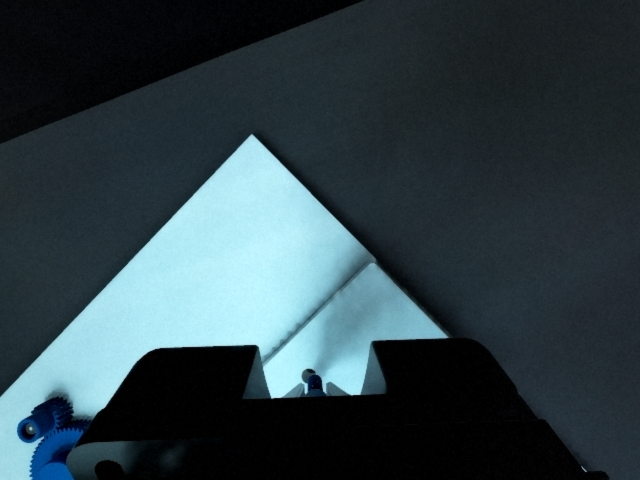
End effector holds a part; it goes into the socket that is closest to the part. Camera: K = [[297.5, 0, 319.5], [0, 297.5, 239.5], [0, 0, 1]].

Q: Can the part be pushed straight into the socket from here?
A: No. Tilt the part's rear end 7.4 degrees left, pivoting on its leading end. Move the part 3.9 mm left and 1.3 mm away from the camera. Then push it straight in.
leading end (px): (314, 381)
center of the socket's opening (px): (309, 376)
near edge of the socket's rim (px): (310, 369)
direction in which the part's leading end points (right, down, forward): [-0.04, -0.01, 1.00]
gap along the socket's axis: 6.6 mm
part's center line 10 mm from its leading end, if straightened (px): (312, 390)
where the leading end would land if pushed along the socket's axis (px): (315, 376)
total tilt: 7.6 degrees
